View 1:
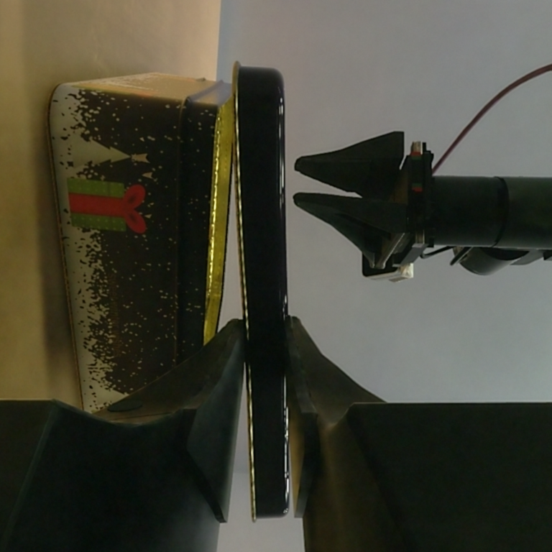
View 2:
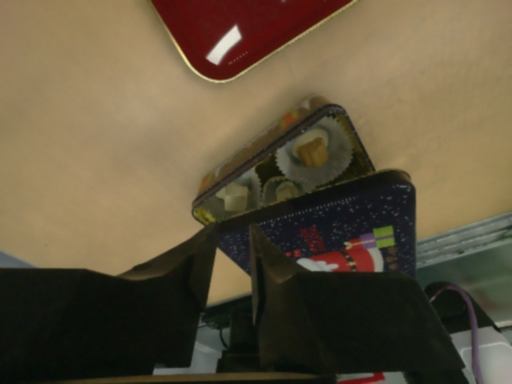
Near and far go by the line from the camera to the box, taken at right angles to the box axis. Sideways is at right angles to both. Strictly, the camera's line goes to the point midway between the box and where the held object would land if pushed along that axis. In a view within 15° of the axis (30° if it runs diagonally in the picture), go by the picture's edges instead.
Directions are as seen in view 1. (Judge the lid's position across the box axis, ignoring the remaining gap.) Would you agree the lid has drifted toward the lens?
Yes
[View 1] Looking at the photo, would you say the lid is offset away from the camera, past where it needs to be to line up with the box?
No
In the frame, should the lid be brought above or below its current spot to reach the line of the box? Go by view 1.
Above
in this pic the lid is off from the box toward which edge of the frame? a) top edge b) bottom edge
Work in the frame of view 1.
b
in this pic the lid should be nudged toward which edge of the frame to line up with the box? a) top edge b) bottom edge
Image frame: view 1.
a
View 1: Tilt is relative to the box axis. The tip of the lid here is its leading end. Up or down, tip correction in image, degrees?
Up 6°
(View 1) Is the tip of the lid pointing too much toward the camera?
No
